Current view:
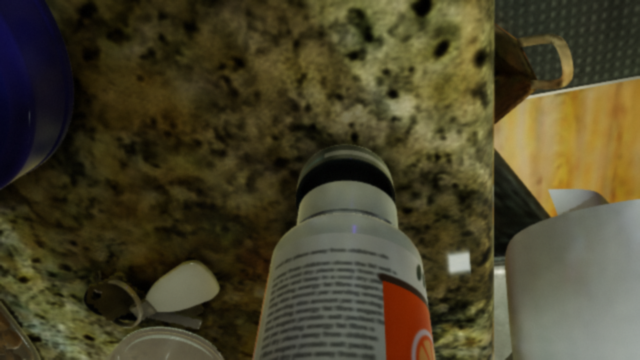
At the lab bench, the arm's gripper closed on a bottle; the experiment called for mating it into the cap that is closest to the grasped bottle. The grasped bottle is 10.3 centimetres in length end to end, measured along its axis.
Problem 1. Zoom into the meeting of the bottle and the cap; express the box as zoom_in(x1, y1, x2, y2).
zoom_in(190, 10, 540, 360)
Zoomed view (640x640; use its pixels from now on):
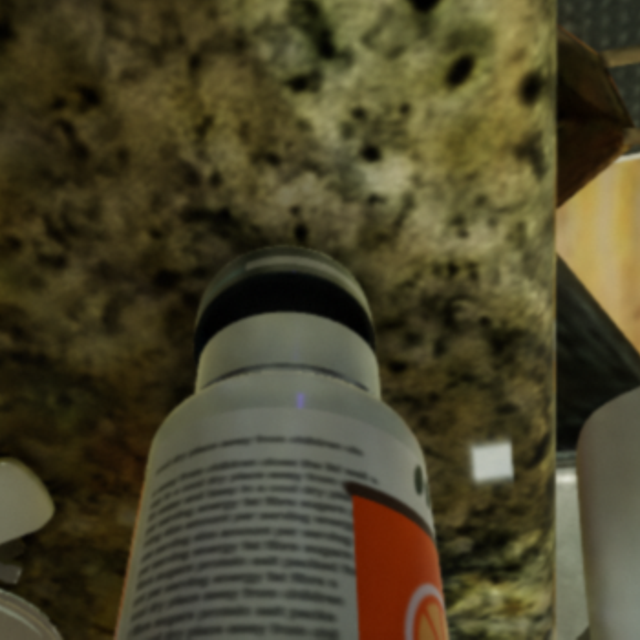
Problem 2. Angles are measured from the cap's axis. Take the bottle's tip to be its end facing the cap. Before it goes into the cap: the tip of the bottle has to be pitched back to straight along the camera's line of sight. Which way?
Away from the lens
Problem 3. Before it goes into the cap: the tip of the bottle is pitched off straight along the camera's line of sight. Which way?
Toward the lens
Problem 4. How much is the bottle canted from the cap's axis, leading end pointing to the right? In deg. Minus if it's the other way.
3
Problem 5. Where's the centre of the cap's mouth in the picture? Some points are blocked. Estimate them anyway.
[283, 353]
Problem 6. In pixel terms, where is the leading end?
[287, 374]
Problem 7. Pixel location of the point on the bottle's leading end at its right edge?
[377, 375]
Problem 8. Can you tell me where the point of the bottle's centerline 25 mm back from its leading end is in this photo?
[284, 480]
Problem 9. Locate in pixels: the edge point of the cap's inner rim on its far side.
[285, 422]
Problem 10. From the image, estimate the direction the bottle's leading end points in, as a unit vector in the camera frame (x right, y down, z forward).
[0.07, -0.71, 0.70]
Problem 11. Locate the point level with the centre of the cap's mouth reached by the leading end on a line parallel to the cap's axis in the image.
[286, 352]
